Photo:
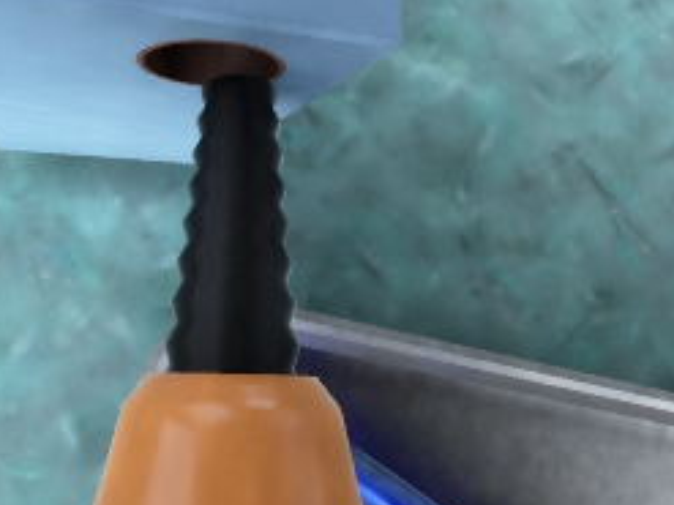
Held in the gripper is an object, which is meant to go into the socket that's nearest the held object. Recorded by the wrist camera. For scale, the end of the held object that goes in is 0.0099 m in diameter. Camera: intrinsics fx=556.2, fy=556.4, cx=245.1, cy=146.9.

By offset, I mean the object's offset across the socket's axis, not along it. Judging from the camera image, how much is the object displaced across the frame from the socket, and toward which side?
3 mm toward the right
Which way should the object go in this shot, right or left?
It should go left.
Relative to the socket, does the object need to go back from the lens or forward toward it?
Forward toward the lens, 2 mm.
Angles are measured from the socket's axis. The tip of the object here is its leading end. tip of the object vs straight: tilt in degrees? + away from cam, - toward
+13°
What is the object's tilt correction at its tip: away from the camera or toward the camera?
The tip needs 13° toward the camera.
